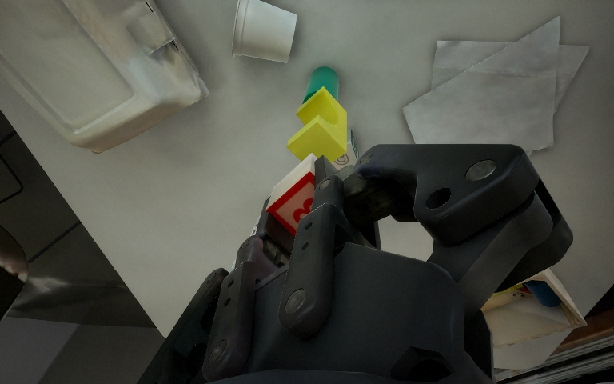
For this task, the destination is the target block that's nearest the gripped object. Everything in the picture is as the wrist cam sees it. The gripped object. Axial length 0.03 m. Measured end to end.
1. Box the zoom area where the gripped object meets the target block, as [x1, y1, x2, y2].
[200, 110, 370, 280]
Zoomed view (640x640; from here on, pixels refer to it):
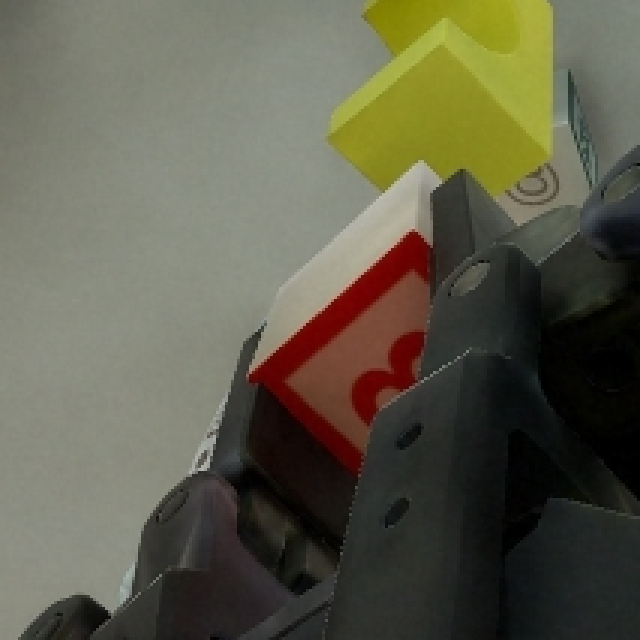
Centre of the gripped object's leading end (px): (417, 294)
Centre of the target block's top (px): (437, 148)
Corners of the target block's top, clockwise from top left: (322, 140), (442, 40), (554, 156), (433, 243)
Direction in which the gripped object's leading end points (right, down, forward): [0.04, -0.40, 0.92]
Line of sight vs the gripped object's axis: 23°
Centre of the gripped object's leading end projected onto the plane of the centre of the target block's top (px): (437, 158)
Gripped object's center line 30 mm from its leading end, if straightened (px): (396, 435)
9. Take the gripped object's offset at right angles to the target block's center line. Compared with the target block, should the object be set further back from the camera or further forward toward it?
Further forward
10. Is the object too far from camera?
Yes
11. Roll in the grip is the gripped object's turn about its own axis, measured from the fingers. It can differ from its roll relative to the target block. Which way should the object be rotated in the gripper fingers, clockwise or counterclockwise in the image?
Clockwise
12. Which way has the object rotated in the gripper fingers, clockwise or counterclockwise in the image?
Counterclockwise
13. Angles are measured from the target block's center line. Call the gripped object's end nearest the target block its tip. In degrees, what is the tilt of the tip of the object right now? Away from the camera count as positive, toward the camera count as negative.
+16°
